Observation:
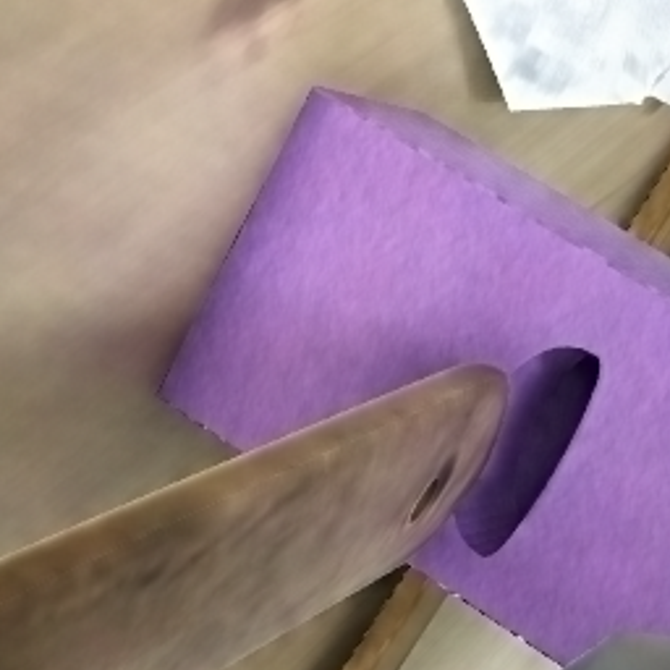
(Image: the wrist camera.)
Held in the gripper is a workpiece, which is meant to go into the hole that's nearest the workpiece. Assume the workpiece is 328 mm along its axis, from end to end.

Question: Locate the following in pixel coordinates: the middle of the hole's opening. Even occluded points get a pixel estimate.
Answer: [517, 444]
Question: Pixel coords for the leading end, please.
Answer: [450, 447]
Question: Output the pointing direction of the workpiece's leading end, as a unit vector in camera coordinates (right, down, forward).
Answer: [0.34, -0.17, 0.92]
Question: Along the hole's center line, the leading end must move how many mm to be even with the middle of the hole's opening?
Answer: 2 mm
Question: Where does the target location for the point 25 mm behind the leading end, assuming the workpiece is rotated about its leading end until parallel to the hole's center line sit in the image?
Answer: [373, 458]
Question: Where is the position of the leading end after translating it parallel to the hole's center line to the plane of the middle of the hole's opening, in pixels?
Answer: [455, 446]
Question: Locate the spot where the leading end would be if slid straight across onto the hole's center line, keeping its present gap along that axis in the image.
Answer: [511, 445]
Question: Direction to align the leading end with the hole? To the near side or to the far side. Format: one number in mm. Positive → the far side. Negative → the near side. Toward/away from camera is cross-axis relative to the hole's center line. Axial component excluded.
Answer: -8
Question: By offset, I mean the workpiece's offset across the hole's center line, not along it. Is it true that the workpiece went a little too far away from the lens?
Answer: Yes
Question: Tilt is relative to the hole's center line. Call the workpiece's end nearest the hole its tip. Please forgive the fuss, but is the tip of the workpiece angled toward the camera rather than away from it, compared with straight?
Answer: No
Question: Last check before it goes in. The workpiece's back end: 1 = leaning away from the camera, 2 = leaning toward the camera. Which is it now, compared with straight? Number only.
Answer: 2
